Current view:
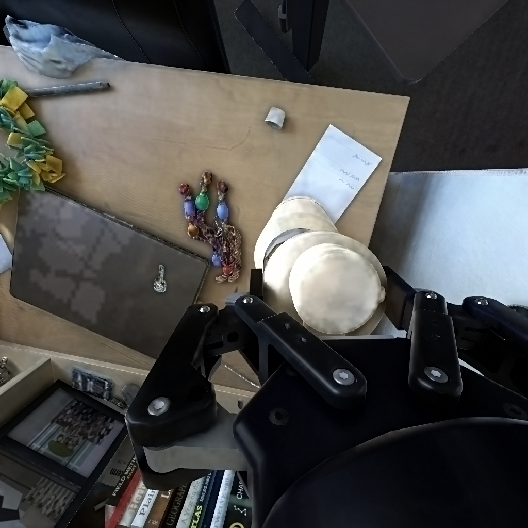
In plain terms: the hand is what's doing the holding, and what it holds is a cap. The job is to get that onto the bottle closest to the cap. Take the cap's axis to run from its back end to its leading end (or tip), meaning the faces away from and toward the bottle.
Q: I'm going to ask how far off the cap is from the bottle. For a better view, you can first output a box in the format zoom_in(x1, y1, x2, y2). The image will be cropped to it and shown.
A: zoom_in(180, 130, 420, 370)
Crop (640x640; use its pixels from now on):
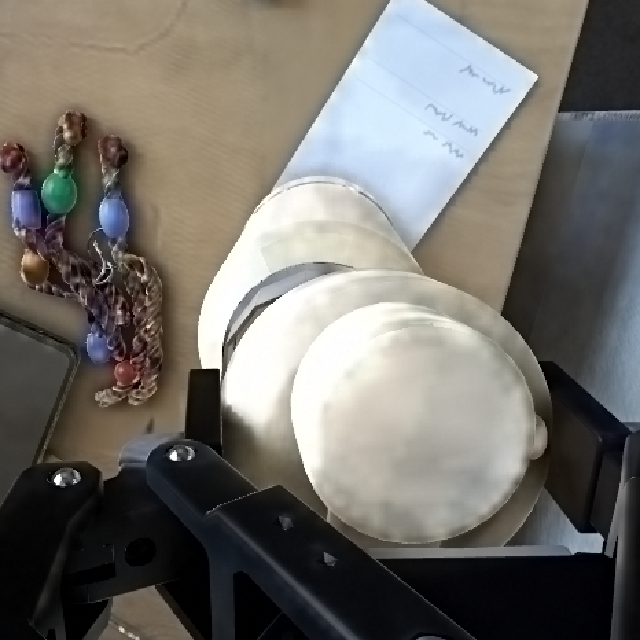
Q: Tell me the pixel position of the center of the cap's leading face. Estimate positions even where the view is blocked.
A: (365, 413)
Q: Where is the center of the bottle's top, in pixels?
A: (317, 383)
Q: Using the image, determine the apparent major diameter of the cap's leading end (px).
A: 296
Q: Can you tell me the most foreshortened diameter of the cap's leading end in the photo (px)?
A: 278
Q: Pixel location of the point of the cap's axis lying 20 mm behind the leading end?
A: (383, 441)
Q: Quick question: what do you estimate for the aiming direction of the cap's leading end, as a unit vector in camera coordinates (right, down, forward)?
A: [0.01, -0.22, 0.98]
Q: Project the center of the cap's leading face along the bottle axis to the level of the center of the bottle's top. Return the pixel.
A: (353, 346)
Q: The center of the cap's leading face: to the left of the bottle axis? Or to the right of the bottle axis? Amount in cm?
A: 1.2 cm right
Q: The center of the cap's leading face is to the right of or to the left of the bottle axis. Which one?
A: Right
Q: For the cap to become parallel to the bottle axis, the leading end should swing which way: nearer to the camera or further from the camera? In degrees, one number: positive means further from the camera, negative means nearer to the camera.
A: -5
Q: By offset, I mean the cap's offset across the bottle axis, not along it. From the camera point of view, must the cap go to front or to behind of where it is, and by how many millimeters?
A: To behind, 11 mm
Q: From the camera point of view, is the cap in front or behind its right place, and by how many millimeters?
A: In front, 11 mm
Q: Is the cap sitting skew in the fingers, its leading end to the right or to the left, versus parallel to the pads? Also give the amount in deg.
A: 1° right
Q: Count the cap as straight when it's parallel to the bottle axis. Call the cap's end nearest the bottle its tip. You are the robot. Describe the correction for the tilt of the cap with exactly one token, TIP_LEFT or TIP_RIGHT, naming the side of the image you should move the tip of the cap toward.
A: TIP_RIGHT
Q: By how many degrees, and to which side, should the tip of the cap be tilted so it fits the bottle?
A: 7° to the right
